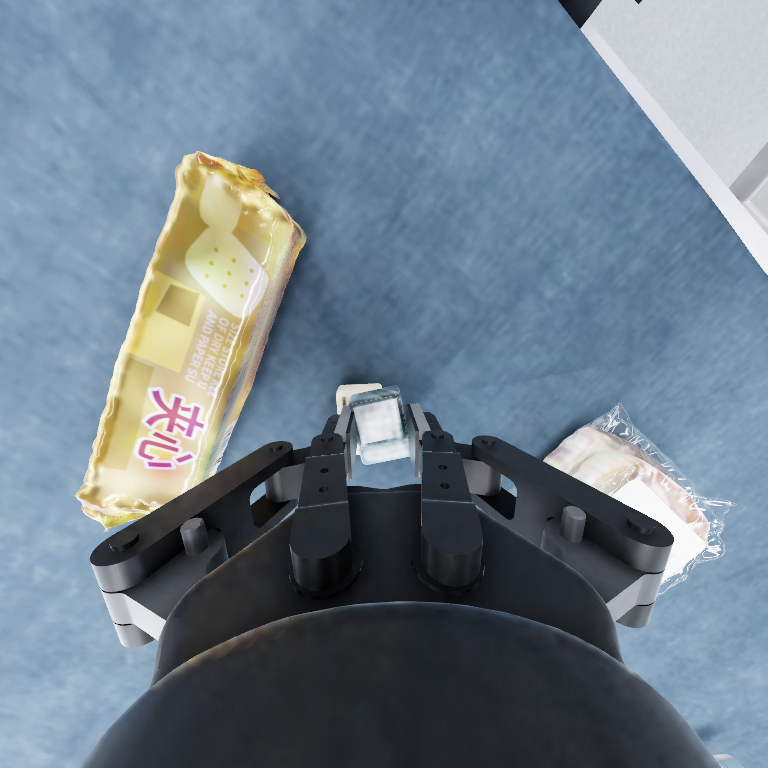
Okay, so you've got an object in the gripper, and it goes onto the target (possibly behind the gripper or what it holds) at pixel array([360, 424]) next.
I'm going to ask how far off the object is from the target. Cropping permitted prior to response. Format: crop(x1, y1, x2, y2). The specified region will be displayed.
crop(330, 310, 490, 470)
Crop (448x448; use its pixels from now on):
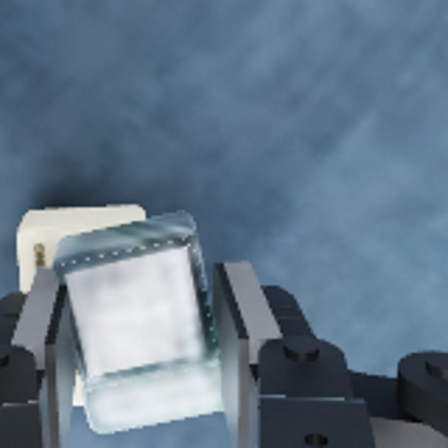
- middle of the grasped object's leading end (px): [142, 304]
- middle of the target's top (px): [86, 320]
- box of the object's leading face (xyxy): [55, 207, 225, 395]
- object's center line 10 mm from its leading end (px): [143, 324]
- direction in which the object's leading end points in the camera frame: [-0.02, -0.27, 0.96]
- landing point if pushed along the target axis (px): [142, 299]
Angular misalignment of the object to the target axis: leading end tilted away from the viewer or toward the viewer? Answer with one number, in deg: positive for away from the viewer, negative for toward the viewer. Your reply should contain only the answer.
0
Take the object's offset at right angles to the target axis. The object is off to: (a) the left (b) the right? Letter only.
b
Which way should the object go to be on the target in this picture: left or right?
left
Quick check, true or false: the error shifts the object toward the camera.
True
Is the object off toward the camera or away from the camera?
toward the camera
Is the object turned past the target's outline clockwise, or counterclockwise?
counterclockwise
